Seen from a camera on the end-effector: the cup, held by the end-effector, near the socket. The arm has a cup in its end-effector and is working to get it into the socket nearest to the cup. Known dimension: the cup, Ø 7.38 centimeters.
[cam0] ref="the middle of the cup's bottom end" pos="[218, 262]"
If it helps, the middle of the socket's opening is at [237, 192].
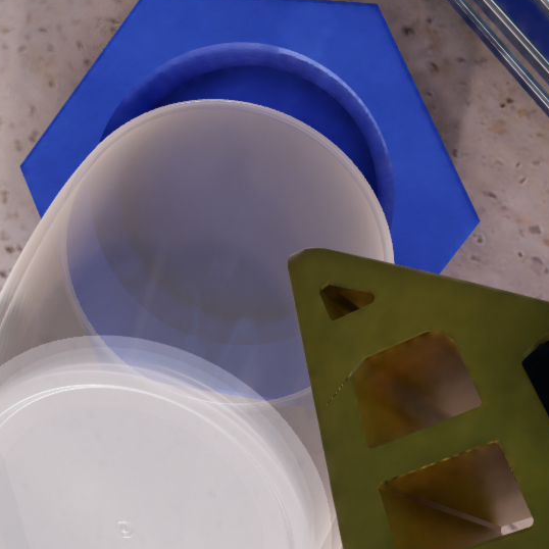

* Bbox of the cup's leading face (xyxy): [59, 98, 392, 409]
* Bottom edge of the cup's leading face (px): [226, 409]
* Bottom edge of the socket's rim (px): [237, 345]
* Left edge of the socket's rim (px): [90, 192]
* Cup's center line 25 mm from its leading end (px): [198, 317]
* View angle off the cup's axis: 26°
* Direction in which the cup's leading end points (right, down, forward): [0.23, -0.27, 0.94]

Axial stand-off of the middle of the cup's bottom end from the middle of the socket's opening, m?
Can't tell exactly when looking along the axis: probably 0.0090 to 0.0290 m. A look from the side would help.

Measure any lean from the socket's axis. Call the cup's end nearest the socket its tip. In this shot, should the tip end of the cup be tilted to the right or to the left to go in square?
It should be tilted to the left.

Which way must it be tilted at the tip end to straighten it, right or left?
left

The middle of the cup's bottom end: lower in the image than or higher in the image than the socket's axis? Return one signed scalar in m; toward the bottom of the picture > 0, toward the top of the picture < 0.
0.0153

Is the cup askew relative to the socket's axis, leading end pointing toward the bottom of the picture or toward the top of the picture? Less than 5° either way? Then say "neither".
Up
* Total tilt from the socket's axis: 19°
